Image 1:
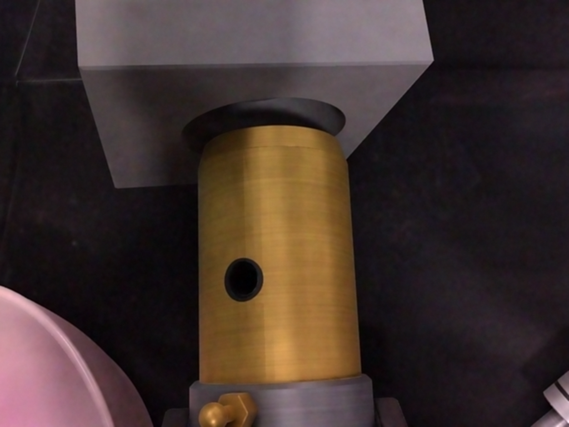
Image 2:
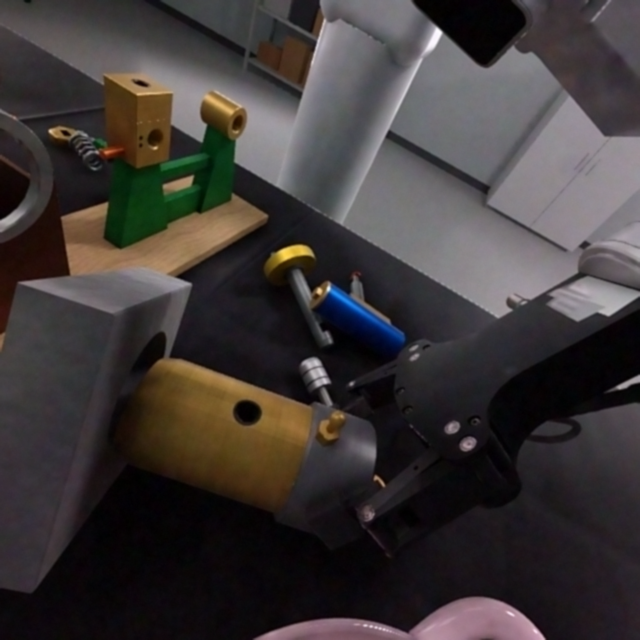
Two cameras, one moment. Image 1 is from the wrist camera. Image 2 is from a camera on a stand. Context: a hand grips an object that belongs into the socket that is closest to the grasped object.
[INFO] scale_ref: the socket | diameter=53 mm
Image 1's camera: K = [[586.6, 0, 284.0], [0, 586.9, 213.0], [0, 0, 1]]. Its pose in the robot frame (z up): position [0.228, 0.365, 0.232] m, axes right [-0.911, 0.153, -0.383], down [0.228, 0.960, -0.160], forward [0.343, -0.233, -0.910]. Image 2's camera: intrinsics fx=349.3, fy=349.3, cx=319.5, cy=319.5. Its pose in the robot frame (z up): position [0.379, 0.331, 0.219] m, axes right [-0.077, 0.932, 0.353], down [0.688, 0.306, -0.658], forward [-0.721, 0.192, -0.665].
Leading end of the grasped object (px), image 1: (272, 149)
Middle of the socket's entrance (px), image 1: (263, 132)
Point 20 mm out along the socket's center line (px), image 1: (270, 192)
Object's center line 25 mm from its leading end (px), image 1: (275, 222)
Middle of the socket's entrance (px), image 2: (140, 387)
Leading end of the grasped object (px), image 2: (143, 404)
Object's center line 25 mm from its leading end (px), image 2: (195, 422)
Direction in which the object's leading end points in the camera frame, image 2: [-0.93, -0.36, -0.09]
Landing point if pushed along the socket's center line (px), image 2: (138, 402)
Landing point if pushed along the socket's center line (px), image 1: (271, 142)
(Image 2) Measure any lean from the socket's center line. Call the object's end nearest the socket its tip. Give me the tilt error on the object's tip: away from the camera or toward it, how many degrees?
Away from the camera, 3°
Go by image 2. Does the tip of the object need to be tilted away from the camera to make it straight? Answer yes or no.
no
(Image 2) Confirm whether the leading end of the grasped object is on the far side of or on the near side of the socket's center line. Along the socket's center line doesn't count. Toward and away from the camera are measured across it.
Far side
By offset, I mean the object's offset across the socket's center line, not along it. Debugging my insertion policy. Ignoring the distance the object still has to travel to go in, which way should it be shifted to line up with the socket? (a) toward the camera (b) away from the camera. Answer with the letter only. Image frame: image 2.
a
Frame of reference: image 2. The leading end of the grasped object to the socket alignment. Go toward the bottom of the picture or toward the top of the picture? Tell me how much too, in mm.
6.7 mm up
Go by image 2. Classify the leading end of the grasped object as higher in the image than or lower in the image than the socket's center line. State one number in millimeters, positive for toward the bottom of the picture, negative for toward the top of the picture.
6.7
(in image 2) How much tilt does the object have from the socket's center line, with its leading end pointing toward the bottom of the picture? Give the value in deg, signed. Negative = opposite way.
-3
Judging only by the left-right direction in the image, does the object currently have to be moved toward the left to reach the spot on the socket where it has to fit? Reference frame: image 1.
Yes
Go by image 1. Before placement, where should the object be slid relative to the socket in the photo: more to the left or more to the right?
It should be slid more to the left.
